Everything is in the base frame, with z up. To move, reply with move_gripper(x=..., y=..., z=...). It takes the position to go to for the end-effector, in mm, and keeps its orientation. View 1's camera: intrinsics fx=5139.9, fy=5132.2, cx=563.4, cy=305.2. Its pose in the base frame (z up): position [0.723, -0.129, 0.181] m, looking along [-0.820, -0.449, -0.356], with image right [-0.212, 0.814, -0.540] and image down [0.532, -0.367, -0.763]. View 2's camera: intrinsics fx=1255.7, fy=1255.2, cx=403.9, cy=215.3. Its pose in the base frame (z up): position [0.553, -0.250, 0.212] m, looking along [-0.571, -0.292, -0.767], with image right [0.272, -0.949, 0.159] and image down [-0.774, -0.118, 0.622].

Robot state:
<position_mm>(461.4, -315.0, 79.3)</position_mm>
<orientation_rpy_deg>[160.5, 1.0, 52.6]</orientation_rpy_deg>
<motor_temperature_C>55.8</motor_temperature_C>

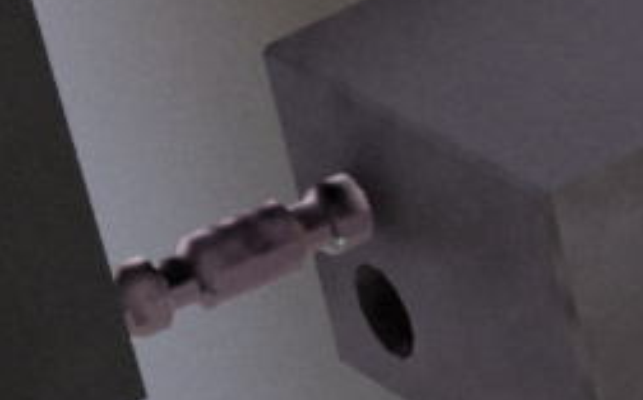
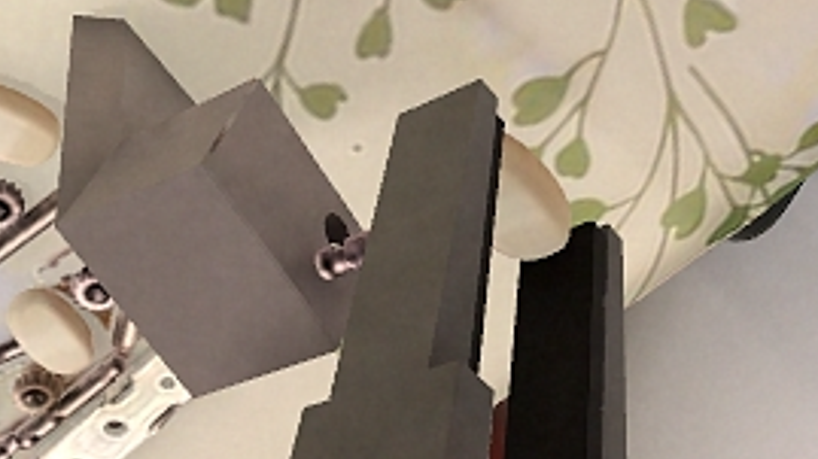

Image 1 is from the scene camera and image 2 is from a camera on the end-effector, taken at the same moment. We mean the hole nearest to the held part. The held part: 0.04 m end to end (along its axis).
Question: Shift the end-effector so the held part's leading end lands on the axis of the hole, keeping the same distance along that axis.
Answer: move_gripper(x=461.5, y=-318.4, z=71.4)
